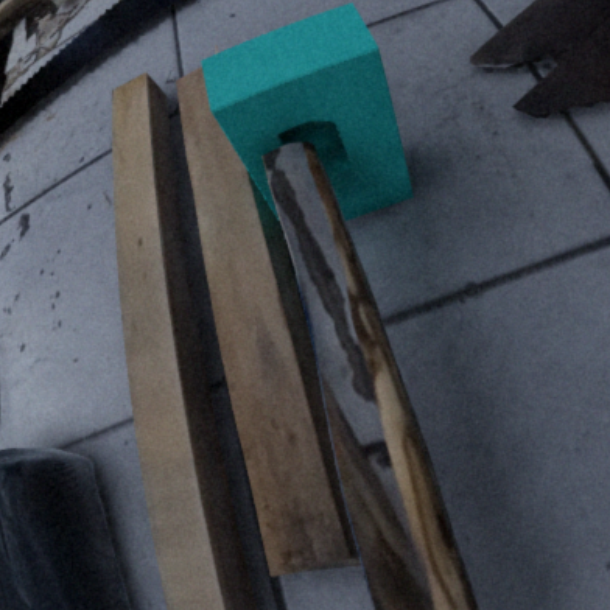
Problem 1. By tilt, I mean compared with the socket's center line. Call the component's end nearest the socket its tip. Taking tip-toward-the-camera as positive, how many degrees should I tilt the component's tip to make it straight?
-3 degrees

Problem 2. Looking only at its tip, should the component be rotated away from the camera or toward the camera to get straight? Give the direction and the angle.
Away from the camera, 3°

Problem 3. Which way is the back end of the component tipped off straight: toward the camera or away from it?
The back end is tipped away from the camera.

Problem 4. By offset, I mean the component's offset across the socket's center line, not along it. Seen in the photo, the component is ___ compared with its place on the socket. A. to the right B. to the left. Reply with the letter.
B
